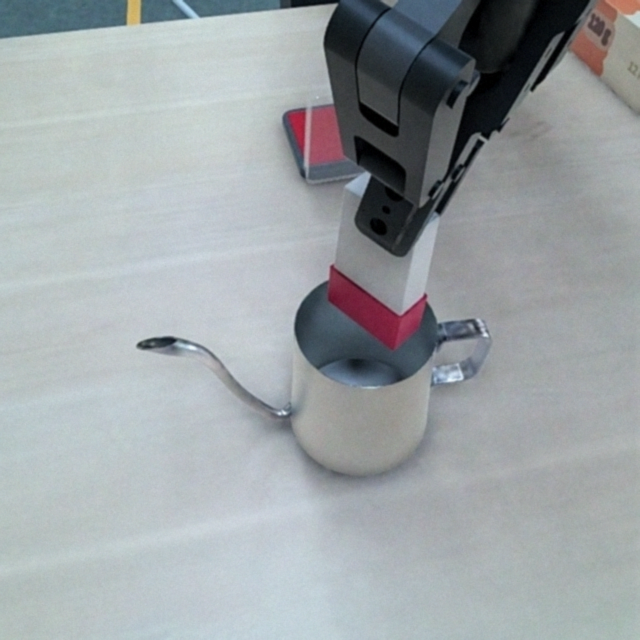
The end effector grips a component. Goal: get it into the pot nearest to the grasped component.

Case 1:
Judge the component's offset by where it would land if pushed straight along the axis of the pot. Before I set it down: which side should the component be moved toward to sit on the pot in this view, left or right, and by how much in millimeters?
Left, 2.3 millimeters
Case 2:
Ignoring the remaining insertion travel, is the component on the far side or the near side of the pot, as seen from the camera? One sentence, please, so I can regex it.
It is on the far side.
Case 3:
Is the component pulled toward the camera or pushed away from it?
pushed
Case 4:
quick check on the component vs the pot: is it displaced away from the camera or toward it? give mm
away from the camera, 3.0 mm
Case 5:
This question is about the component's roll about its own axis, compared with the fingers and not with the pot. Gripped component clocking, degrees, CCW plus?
-9°
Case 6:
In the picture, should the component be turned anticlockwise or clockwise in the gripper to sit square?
anticlockwise
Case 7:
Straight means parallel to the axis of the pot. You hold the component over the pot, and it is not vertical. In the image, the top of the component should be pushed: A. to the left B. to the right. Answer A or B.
A
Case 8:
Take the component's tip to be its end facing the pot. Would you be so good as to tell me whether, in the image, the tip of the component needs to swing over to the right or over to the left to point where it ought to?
It needs to swing 2° over to the right.
